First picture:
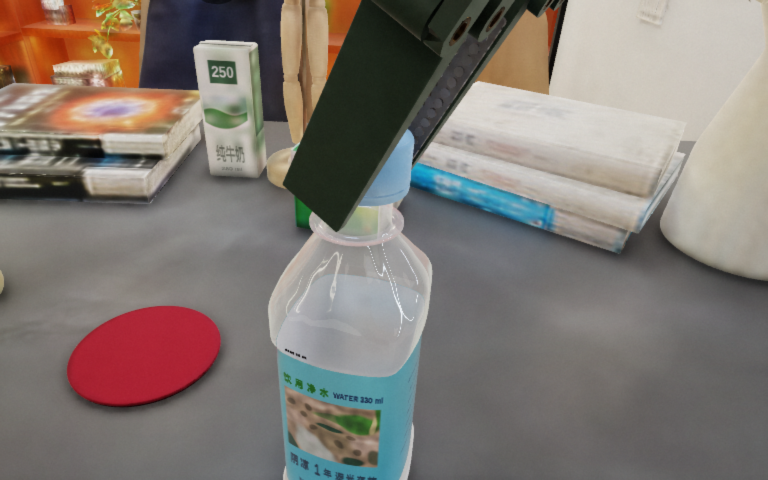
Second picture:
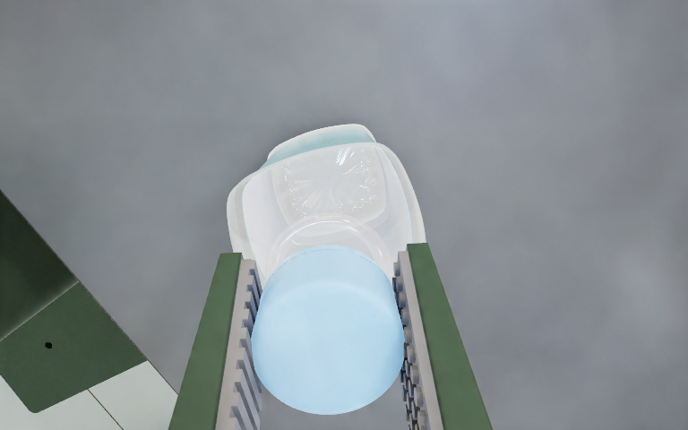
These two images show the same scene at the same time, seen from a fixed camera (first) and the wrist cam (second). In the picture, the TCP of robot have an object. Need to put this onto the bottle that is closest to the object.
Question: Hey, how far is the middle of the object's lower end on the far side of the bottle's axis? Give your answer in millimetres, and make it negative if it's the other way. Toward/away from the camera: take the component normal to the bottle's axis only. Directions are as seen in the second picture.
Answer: +2

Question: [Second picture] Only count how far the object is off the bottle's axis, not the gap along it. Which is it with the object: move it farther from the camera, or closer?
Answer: Move it closer to the camera, 2 mm.

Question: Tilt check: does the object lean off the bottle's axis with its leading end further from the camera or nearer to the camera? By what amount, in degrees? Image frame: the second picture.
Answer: nearer, 3°

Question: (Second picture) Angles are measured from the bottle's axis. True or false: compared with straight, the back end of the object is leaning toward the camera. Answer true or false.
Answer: false

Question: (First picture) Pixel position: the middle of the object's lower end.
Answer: (363, 184)

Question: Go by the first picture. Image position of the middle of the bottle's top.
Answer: (356, 218)

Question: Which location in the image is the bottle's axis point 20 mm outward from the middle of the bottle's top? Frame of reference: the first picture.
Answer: (358, 165)

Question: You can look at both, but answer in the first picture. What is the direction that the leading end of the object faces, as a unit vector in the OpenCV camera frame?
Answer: [-0.09, 0.84, 0.54]

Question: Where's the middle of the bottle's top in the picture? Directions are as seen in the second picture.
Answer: (329, 275)

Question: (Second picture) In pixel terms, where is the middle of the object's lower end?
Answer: (328, 306)

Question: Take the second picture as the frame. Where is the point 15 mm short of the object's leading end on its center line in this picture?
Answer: (328, 342)

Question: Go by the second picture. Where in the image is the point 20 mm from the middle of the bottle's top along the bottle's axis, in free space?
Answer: (328, 309)

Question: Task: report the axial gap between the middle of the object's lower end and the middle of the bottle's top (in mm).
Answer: 14 mm

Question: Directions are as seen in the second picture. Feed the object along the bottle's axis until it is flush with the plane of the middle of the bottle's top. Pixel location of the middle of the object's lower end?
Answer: (328, 283)

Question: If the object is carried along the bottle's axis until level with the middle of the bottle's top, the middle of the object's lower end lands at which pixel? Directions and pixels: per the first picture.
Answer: (362, 220)

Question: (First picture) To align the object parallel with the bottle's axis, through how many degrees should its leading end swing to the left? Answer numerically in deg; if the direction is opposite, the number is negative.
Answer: -2
